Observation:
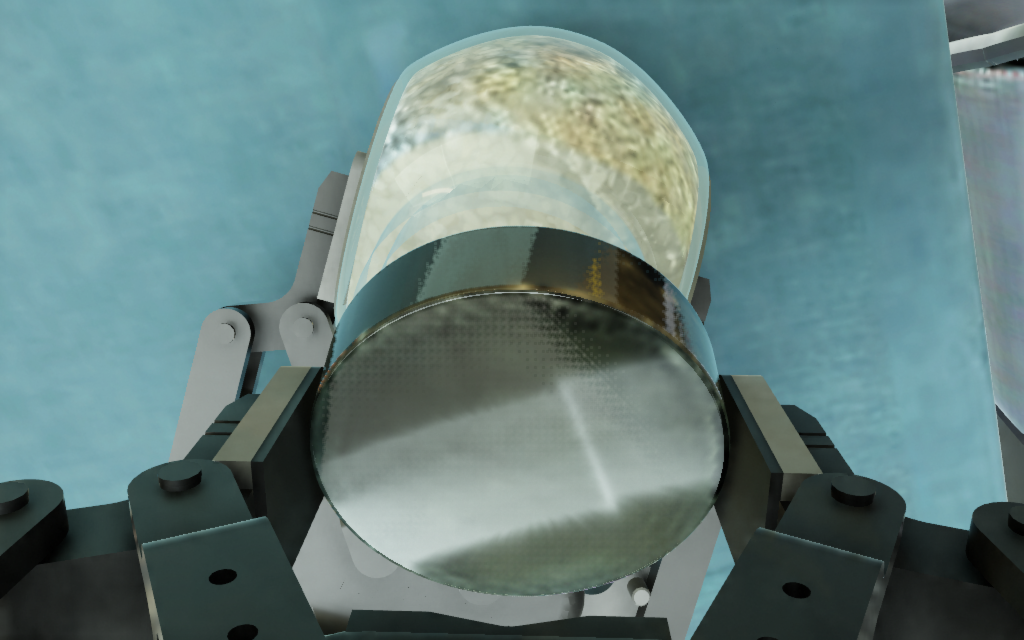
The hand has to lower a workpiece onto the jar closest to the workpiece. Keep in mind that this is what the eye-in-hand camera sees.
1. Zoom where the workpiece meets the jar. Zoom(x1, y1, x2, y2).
zoom(280, 30, 890, 640)
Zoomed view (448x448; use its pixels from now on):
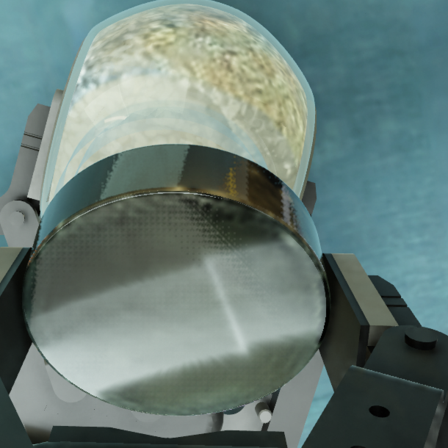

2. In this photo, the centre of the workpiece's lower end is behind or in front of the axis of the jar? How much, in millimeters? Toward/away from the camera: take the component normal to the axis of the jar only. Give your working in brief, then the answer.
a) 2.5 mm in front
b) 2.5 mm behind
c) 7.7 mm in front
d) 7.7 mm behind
Leading end at [176, 265], jar at [163, 227]
Gap along the axis ≈ 24.2 mm
Pushed straight on, it lands at [180, 220]
Its miss has a component of 8.6 px toward the viewer
Scale that way ≈ 3.42 px/mm
Offset = 8.6 / 3.42 = 2.5 mm
=> a

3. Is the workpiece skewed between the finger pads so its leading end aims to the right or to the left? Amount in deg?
0°

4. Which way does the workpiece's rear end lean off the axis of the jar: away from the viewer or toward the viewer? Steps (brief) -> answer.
Leading end at [176, 265]
10 mm back along its center line: [175, 295]
If it were straight, that would be at [175, 288]
The difference has a component of 7.3 px away from the viewer
At about 3.95 px/mm, that's 7.3 / 3.95 = 1.8 mm
Its rear end leans asin(1.8 / 10) = 10° that way, so its leading end points toward the viewer
=> away

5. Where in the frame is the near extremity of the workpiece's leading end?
[191, 142]

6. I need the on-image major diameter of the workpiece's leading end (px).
285 px

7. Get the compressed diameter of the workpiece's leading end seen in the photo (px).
220 px

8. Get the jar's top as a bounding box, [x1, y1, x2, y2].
[51, 117, 278, 323]

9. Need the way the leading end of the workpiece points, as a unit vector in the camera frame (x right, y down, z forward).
[0.03, -0.58, 0.81]

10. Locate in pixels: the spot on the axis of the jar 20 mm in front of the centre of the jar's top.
[159, 264]

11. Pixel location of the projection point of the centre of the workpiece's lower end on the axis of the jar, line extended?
[157, 273]
